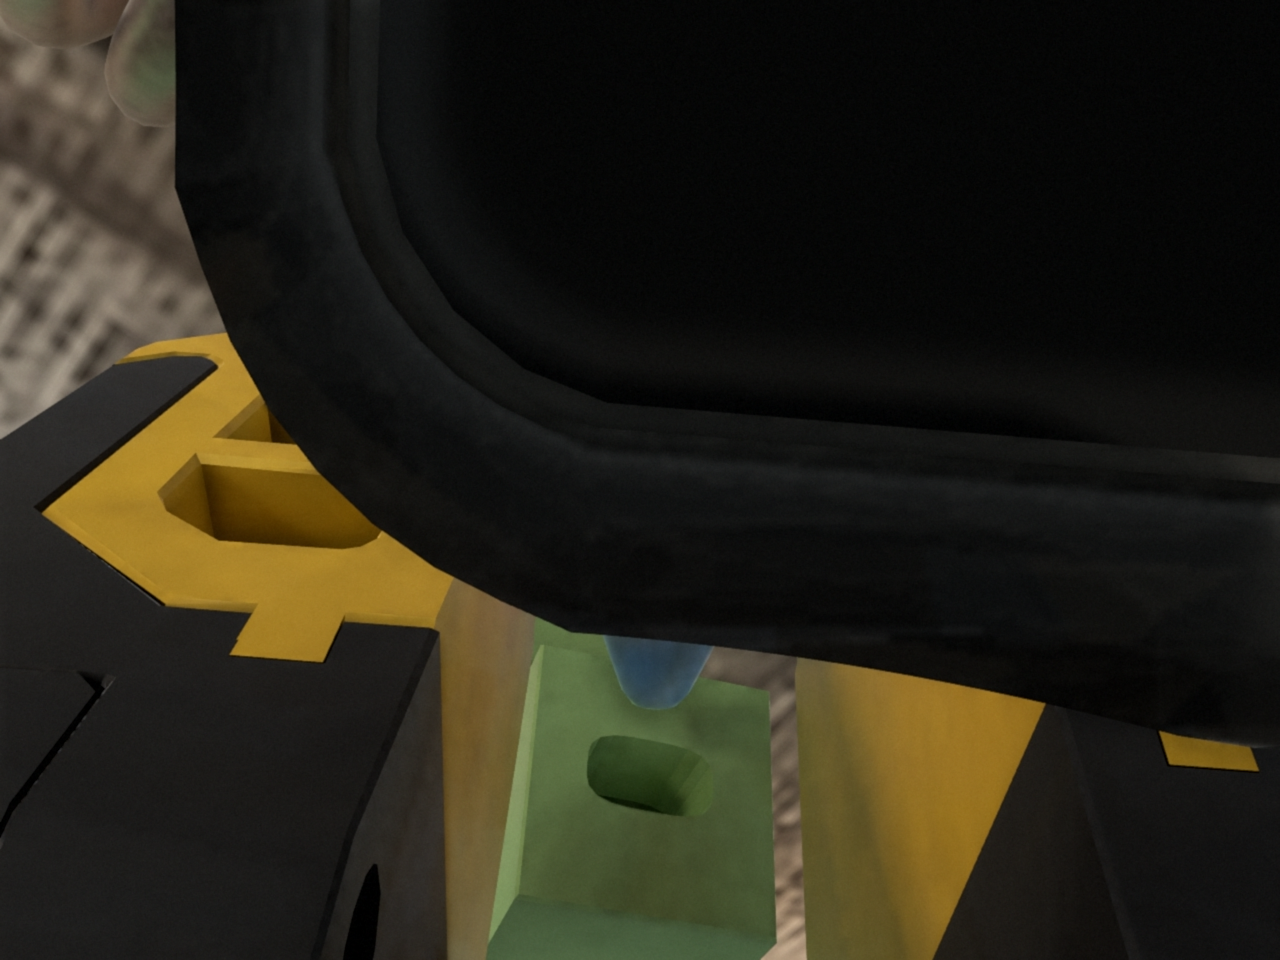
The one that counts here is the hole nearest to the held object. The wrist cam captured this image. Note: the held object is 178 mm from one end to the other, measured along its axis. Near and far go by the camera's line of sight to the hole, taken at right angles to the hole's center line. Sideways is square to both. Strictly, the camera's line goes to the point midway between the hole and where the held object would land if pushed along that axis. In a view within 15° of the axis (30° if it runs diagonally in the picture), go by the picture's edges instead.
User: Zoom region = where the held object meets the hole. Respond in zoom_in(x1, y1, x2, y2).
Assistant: zoom_in(480, 590, 760, 870)
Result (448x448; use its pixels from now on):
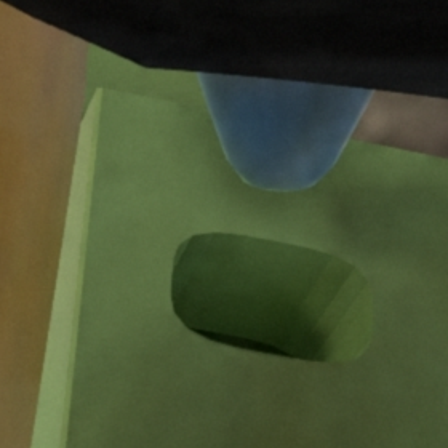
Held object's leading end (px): [278, 175]
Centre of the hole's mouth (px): [273, 296]
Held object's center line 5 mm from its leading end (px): [282, 130]
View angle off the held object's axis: 35°
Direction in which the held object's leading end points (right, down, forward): [-0.04, 0.70, 0.72]
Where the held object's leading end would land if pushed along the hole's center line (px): [257, 209]
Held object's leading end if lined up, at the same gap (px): [294, 264]
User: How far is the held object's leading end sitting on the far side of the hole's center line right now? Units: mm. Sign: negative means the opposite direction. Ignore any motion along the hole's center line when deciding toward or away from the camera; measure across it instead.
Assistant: 5.1
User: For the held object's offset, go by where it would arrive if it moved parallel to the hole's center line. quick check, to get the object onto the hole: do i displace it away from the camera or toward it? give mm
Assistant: toward the camera, 5.1 mm
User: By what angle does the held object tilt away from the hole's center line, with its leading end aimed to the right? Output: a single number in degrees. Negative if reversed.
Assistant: 15
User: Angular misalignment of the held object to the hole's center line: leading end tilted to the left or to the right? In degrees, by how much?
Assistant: 15° right
